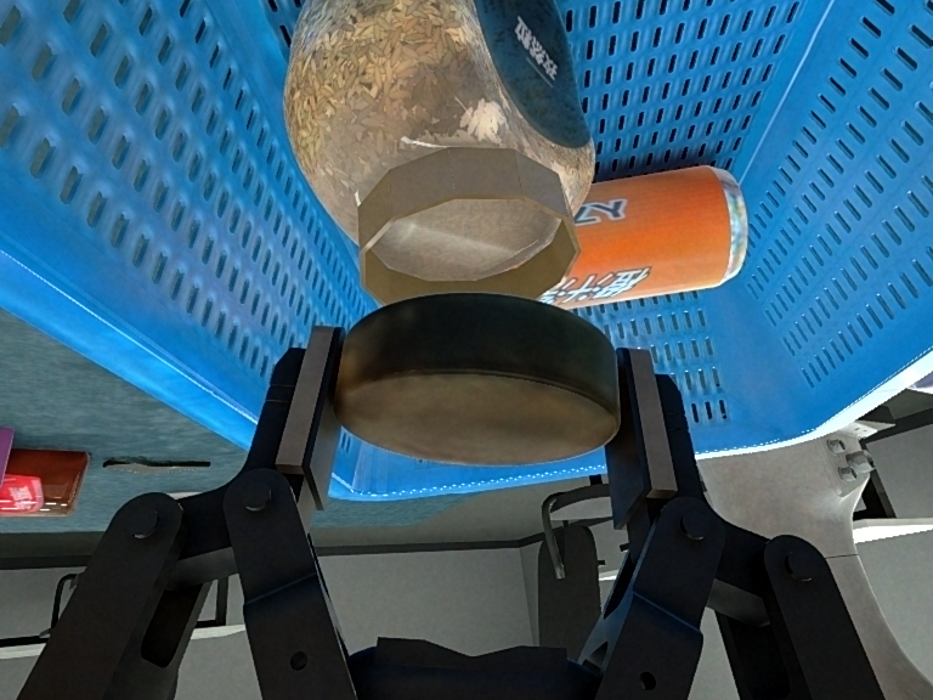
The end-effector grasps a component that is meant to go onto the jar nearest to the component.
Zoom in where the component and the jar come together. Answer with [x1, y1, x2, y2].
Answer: [270, 100, 730, 560]
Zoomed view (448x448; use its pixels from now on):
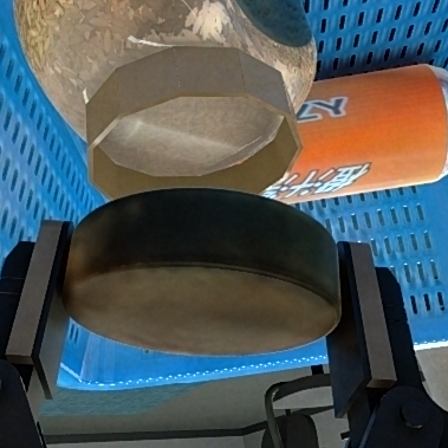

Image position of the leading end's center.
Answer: (203, 254)

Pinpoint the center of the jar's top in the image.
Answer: (194, 164)

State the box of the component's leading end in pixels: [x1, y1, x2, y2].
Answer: [73, 184, 337, 301]

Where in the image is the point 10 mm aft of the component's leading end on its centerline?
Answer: (201, 291)

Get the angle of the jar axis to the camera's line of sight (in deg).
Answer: 56.3°

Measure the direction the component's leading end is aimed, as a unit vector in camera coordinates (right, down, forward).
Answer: [0.06, -0.89, 0.44]

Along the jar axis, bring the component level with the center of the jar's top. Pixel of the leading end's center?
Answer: (191, 166)

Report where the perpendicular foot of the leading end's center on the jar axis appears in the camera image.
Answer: (206, 253)

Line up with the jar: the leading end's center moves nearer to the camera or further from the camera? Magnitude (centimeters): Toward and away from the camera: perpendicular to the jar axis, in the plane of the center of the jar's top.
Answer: nearer, 0.06 cm

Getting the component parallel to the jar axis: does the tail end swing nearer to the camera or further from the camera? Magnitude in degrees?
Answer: further, 1.2°

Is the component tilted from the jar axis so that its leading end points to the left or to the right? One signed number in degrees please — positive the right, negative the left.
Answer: 9.5

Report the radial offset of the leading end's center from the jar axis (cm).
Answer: 0.09 cm
